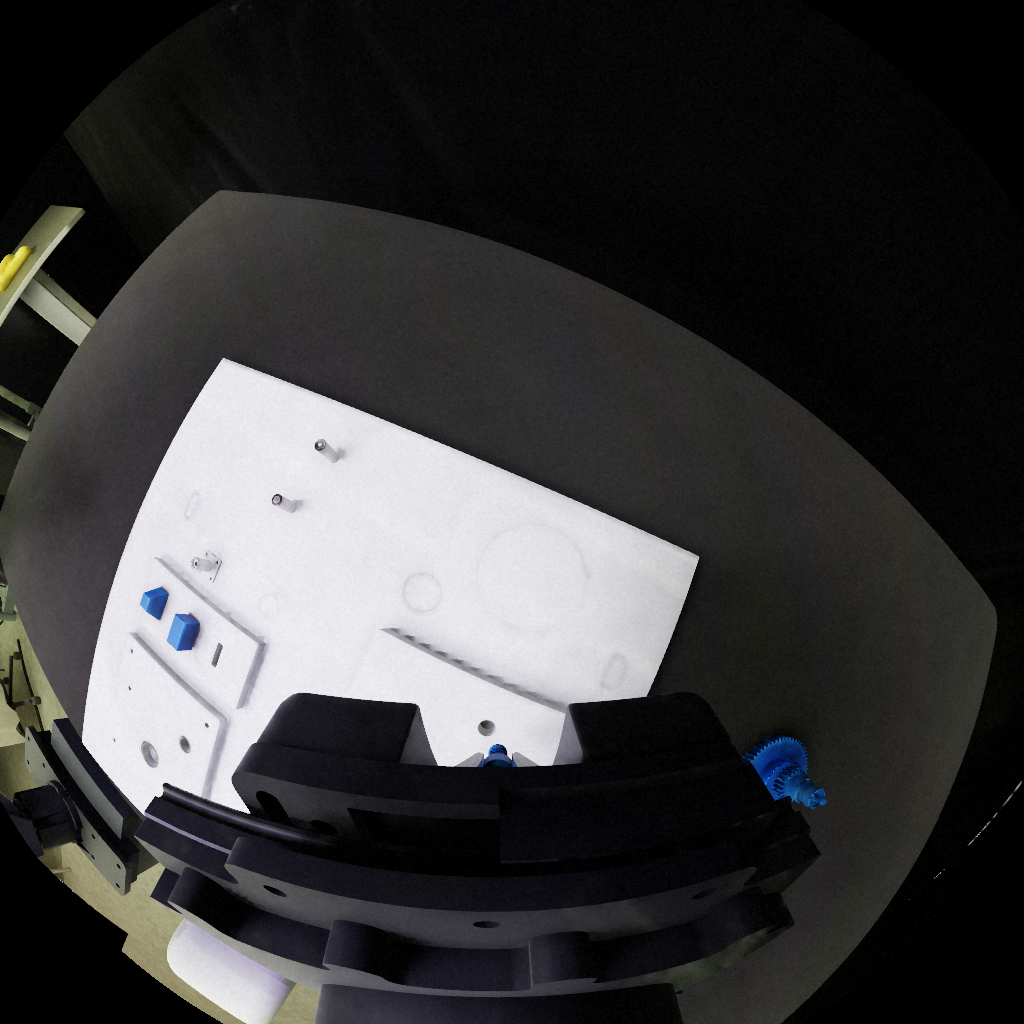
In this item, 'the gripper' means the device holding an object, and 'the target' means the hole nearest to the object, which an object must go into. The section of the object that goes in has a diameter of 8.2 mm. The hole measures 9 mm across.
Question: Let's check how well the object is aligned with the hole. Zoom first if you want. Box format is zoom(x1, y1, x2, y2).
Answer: zoom(450, 700, 550, 800)
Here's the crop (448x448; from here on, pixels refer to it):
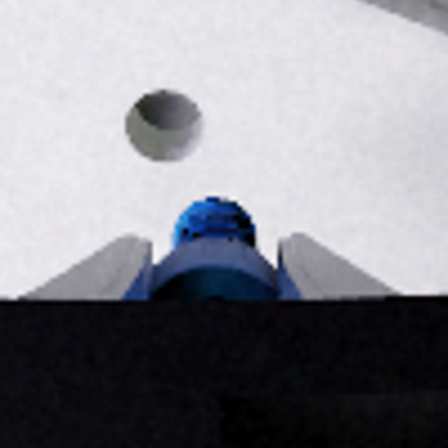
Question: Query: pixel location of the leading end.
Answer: [214, 233]
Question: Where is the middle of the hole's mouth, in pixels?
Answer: [165, 127]
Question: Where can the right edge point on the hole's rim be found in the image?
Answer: [204, 131]
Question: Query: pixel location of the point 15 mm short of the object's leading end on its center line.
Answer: [213, 282]
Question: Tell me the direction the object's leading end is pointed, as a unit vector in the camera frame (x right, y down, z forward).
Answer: [-0.03, 0.27, 0.96]
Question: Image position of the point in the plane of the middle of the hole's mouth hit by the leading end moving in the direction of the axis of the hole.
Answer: [220, 130]
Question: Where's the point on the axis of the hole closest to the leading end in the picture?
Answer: [149, 229]
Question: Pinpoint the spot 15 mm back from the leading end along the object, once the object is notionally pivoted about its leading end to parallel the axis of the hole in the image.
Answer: [212, 288]
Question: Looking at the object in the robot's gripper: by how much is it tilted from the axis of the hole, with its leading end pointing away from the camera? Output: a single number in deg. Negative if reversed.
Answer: +2
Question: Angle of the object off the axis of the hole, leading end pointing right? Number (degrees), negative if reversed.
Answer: 0
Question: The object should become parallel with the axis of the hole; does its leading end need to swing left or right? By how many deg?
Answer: 0°
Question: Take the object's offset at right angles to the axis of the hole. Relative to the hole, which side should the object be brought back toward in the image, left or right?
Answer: Left
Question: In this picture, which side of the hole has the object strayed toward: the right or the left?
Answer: It has strayed toward the right.
